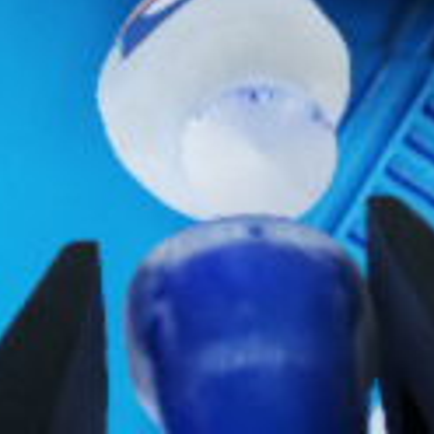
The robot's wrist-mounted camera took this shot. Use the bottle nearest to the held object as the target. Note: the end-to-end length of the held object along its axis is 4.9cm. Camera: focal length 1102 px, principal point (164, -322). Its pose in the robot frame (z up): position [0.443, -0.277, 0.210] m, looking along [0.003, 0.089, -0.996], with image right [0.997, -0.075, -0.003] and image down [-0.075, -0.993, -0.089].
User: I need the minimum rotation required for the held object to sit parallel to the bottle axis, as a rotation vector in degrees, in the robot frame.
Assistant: [-20, -3, 0]

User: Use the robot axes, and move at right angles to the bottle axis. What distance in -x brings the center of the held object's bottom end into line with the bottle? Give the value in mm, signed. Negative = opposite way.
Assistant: -3.8

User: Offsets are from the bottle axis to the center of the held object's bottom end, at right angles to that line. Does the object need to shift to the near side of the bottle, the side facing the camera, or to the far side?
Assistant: near

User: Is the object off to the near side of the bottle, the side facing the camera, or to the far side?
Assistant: far

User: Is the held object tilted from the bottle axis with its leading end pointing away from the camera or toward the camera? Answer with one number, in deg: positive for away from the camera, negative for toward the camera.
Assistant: -19.9

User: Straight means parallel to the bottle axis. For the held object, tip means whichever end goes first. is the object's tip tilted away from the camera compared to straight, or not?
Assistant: no

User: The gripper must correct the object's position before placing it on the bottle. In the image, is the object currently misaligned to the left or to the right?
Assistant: To the left

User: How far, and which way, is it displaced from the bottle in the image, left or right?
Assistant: 4.3 mm left

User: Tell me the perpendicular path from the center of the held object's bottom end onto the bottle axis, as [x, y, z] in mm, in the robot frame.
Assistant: [3.8, 5.2, 0.0]

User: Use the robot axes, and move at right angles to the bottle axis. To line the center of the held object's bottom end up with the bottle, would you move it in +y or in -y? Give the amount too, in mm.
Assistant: +y, 5.2 mm

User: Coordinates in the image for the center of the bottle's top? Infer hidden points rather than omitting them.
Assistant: (258, 153)

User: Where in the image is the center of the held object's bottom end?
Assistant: (245, 307)

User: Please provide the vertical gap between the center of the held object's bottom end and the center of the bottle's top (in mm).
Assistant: 25.1 mm

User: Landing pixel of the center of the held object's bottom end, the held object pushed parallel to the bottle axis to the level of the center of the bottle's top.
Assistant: (230, 202)

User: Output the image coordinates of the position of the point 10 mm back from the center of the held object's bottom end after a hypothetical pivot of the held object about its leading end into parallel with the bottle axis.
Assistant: (253, 365)

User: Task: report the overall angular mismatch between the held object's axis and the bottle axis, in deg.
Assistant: 19.9°
